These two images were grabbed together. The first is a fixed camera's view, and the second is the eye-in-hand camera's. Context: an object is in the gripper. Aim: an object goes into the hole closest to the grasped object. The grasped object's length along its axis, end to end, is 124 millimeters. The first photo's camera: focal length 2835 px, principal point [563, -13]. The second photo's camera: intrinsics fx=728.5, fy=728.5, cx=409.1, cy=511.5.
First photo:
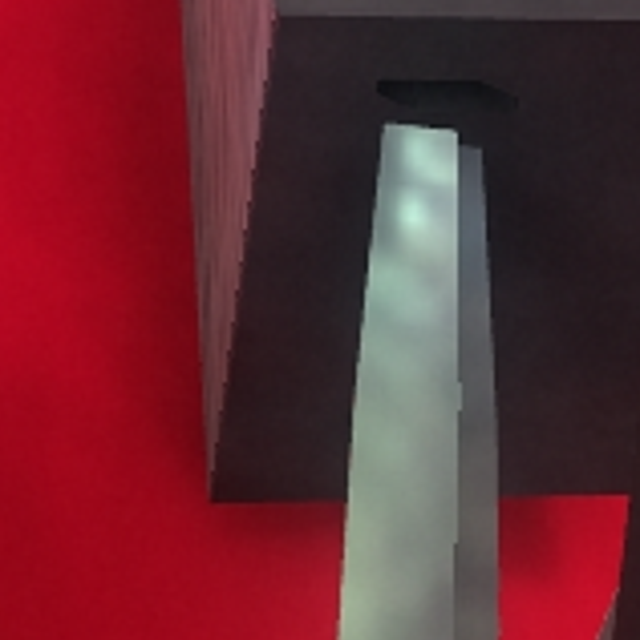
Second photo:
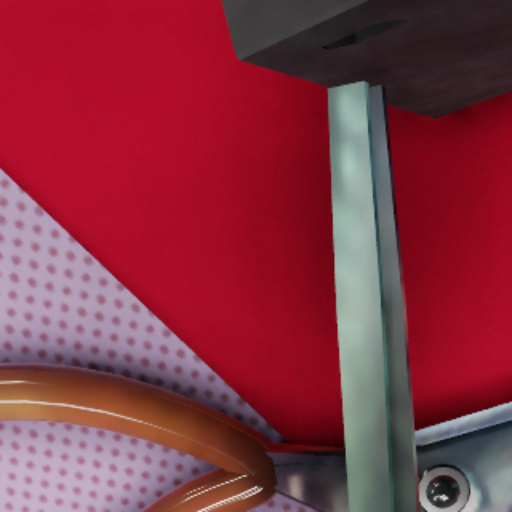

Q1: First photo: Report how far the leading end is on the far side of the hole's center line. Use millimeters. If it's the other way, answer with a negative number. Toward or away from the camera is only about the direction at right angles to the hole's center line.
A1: -1.7

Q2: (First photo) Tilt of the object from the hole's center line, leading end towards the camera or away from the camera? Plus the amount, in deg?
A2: away, 7.4 deg

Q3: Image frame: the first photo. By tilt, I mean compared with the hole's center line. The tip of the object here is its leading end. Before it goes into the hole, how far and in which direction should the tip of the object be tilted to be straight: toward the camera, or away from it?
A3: 7.4° toward the camera

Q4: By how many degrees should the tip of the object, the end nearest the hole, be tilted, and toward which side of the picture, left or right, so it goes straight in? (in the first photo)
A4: 6.1° to the left

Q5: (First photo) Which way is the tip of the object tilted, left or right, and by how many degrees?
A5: Right, 6.1 degrees
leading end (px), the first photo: [432, 138]
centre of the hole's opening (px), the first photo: [448, 95]
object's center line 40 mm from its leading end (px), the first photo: [419, 613]
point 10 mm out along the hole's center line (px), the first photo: [463, 206]
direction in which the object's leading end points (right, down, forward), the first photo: [-0.02, -0.64, 0.77]
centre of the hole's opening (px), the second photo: [364, 34]
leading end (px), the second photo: [355, 85]
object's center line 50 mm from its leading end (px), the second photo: [383, 497]
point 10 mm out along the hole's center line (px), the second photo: [383, 127]
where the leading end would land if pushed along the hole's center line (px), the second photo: [345, 37]
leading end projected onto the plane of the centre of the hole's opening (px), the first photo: [424, 83]

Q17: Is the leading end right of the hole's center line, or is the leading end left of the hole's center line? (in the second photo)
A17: left
